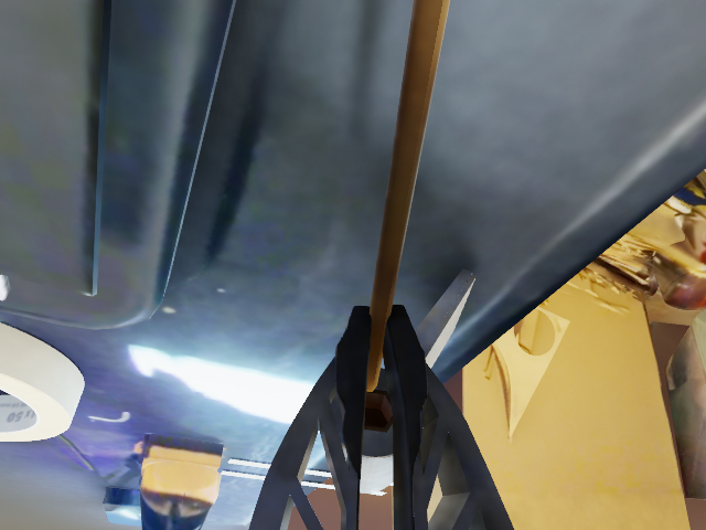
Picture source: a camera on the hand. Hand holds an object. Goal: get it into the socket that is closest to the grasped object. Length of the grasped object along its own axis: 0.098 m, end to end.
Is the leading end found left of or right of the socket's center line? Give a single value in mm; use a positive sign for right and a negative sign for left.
-2.8

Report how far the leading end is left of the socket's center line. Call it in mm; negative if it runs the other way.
2.8

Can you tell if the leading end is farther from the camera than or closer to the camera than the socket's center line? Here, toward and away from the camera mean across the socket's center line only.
farther

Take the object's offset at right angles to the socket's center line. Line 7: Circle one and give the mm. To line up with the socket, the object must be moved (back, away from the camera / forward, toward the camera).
Forward, toward the camera, 5.3 mm

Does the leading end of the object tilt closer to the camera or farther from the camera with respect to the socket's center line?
closer

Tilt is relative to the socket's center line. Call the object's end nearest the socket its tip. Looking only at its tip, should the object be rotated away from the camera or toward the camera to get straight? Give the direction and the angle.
Away from the camera, 7°

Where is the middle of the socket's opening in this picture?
x=374, y=409

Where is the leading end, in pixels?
x=368, y=384

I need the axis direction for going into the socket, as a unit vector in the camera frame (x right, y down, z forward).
[-0.05, 0.60, 0.80]

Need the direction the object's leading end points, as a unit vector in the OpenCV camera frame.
[-0.07, 0.69, 0.72]

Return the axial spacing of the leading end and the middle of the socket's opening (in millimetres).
2.8 mm

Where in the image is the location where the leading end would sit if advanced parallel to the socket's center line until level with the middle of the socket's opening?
x=367, y=388

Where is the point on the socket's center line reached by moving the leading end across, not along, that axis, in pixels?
x=375, y=405
